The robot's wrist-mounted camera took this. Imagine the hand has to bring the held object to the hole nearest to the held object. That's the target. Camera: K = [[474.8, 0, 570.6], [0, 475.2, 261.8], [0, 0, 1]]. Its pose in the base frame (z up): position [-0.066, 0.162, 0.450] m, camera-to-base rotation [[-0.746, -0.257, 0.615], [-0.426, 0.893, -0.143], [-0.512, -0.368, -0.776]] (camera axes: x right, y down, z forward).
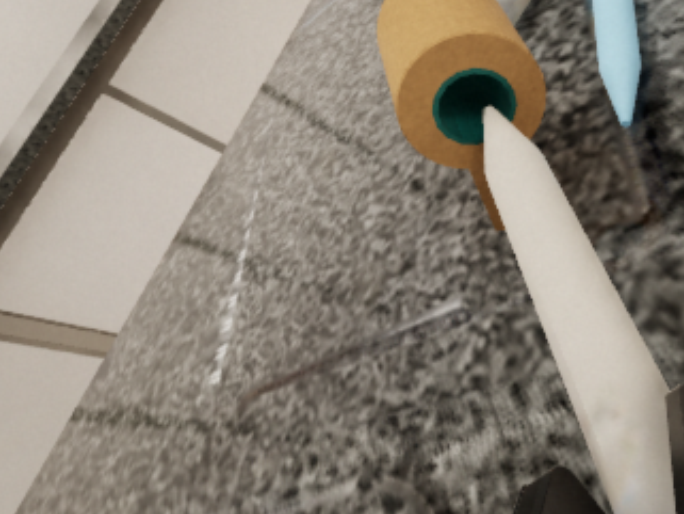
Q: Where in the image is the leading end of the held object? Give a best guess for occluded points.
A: [489, 111]
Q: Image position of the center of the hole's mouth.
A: [475, 108]
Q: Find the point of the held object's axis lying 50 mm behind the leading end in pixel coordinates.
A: [559, 265]
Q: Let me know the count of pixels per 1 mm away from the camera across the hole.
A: 3.6
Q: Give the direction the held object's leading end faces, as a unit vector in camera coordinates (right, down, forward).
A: [-0.35, -0.74, 0.57]
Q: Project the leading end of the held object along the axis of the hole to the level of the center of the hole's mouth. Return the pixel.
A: [486, 104]
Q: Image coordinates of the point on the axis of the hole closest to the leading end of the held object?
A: [478, 115]
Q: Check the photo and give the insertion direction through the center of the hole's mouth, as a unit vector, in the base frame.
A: [0.81, -0.58, 0.00]
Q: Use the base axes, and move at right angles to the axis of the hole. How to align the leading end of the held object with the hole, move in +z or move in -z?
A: +z
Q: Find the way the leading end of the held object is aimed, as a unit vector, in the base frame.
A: [0.81, -0.59, 0.01]
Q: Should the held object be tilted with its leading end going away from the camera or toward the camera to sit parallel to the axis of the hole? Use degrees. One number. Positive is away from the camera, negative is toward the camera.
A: 1
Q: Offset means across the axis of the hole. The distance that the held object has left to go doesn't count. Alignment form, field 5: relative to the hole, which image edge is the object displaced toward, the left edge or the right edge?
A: Right edge
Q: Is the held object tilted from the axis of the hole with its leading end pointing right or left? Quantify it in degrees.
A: 0°
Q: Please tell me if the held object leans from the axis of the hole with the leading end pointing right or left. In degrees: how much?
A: 0°
